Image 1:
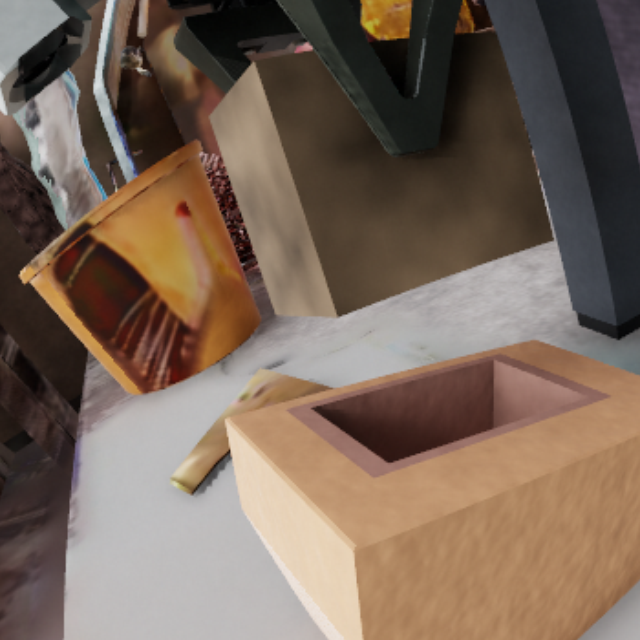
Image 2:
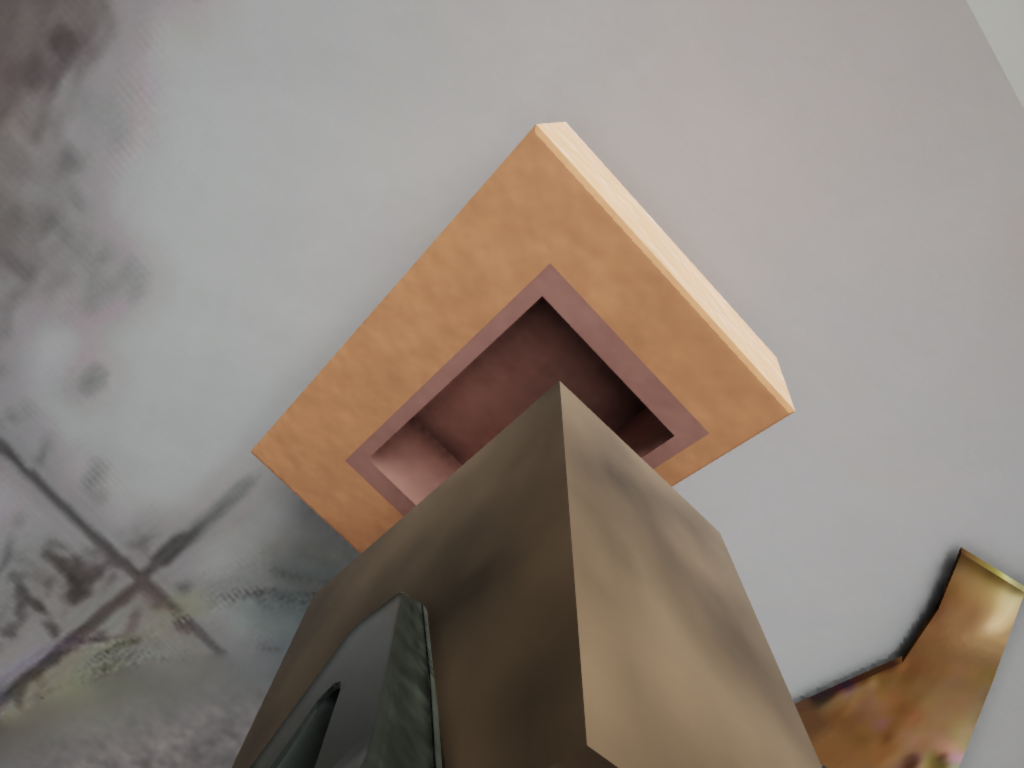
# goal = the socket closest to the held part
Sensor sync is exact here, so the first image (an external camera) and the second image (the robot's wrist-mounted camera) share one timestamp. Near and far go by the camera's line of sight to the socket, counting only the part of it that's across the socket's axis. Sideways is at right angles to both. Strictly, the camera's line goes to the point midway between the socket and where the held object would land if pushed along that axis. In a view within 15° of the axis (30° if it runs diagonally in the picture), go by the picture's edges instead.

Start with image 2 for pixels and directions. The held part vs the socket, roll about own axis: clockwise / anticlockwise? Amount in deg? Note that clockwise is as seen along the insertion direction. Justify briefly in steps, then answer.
Across its leading end, its midline runs from [423, 499] to [581, 625]
Matched to the socket, that would run from [422, 499] to [582, 624]
So it's rolled about 1° clockwise
=> 1° clockwise
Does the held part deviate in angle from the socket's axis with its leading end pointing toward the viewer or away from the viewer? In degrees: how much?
5° away
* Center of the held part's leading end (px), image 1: [413, 274]
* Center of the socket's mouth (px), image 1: [452, 401]
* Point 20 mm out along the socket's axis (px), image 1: [450, 343]
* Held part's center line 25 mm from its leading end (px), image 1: [391, 200]
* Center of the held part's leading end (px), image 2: [506, 565]
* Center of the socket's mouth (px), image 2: [506, 448]
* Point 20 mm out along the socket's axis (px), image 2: [485, 487]
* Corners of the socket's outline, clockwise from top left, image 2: [367, 459], [542, 296], [674, 436], [478, 565]
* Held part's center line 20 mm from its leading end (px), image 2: [501, 637]
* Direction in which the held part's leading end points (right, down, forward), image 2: [0.04, -0.42, 0.91]
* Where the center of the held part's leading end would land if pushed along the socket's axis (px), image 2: [546, 466]
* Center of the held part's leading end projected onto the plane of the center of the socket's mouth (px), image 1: [418, 395]
